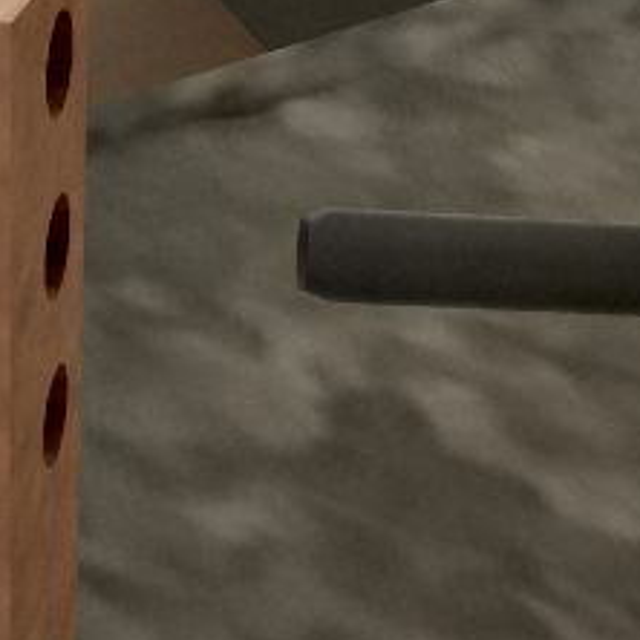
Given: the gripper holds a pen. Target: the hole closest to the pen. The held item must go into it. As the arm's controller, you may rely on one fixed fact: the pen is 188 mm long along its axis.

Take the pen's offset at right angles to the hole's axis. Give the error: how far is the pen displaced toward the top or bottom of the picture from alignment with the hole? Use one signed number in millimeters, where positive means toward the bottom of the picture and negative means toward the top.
-1.6 mm

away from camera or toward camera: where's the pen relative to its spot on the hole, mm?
toward camera, 1.8 mm

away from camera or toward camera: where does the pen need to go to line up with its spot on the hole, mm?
away from camera, 1.8 mm

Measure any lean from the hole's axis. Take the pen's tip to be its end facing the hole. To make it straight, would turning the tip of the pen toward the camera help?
No

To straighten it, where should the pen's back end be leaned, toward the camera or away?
It should be leaned toward the camera.

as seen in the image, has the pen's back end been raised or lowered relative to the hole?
it's been raised.
